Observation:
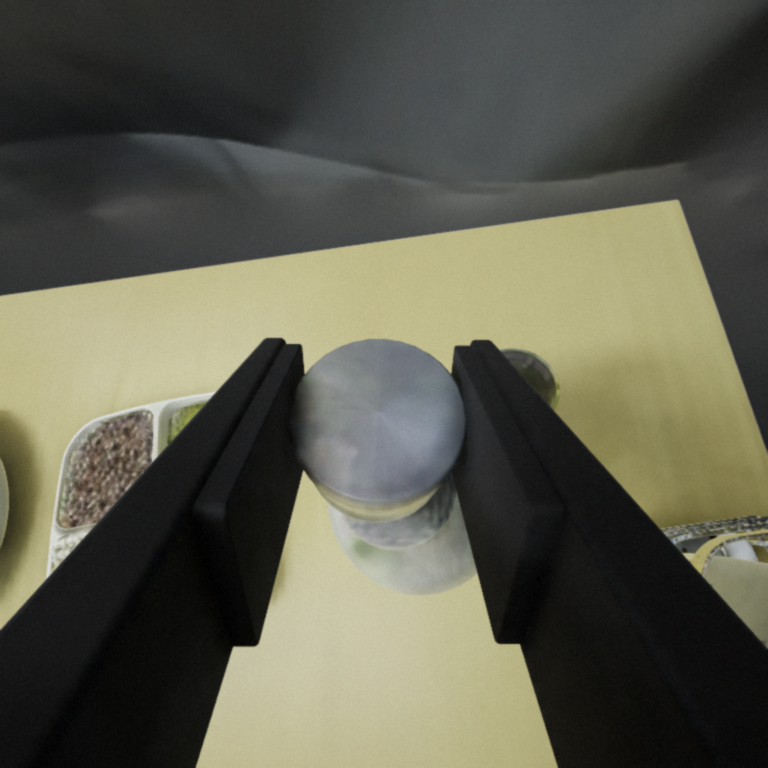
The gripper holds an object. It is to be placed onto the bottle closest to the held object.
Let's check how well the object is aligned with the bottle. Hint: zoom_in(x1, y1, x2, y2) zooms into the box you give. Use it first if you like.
zoom_in(240, 240, 570, 570)
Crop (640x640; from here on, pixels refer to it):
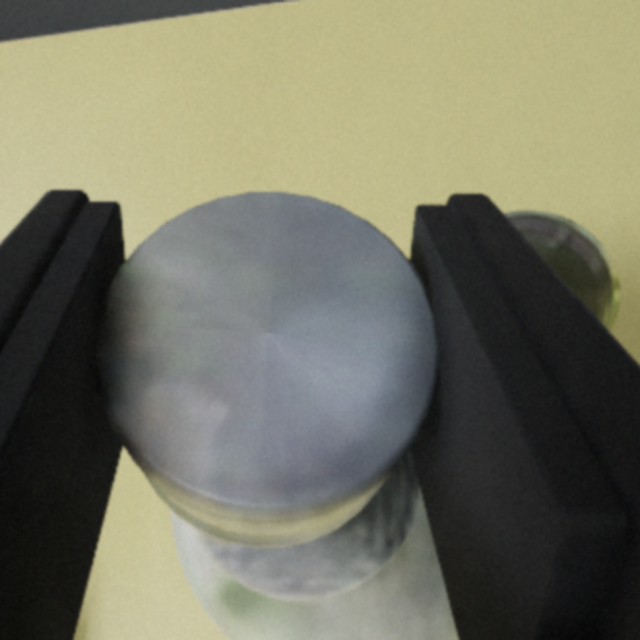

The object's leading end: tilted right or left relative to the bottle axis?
Left

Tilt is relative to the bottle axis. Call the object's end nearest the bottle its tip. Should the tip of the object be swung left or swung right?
It should be swung right.

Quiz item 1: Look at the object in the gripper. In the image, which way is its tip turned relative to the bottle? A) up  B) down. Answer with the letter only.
B

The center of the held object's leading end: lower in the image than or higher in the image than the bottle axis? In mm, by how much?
Higher, 6 mm

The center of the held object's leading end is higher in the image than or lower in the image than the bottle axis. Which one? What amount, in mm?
Higher, 6 mm

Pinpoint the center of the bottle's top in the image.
(298, 471)

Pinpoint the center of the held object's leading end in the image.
(266, 408)

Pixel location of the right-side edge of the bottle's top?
(420, 469)

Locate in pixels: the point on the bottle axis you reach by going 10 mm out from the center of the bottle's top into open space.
(284, 463)

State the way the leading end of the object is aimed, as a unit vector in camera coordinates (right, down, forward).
[-0.02, 0.43, 0.90]

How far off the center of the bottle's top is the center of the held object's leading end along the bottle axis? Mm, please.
Can't tell exactly when looking along the axis: probably 1 to 12 mm. A side view would settle it.

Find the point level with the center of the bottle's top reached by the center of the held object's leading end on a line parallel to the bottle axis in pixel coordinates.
(275, 416)

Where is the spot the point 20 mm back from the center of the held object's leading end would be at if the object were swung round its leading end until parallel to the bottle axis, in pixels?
(225, 372)
